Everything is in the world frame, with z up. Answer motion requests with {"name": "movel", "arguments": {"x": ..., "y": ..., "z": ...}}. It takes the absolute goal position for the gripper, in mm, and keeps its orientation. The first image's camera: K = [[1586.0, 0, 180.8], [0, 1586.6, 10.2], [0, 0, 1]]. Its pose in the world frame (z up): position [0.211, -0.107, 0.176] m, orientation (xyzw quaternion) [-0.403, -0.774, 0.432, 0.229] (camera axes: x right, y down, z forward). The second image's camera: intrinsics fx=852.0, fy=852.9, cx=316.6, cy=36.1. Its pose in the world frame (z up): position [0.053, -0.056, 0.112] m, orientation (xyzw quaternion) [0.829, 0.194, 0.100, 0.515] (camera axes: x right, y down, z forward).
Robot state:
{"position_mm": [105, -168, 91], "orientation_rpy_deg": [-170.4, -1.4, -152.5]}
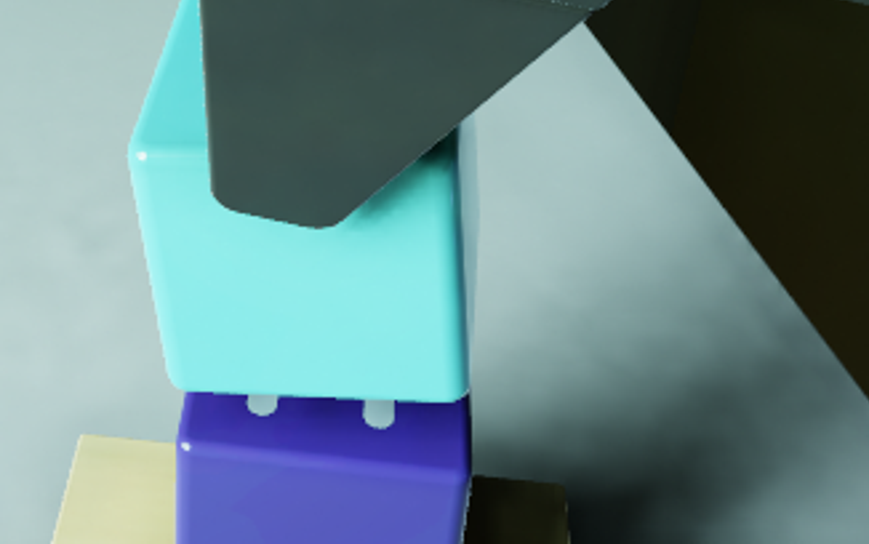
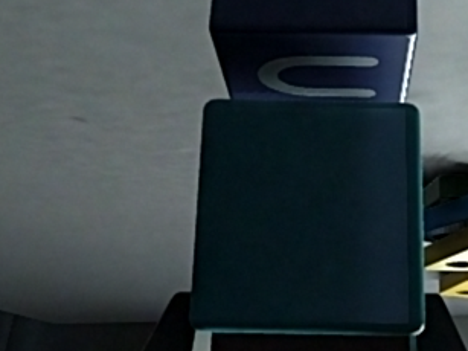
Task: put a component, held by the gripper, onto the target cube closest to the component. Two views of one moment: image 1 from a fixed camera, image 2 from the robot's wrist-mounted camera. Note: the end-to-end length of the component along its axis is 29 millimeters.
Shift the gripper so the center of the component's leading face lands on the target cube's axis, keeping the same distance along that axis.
{"name": "movel", "arguments": {"x": 105, "y": -167, "z": 91}}
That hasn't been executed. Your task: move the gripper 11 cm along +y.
{"name": "movel", "arguments": {"x": 105, "y": -58, "z": 91}}
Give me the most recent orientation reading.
[-170.4, -1.4, -152.5]
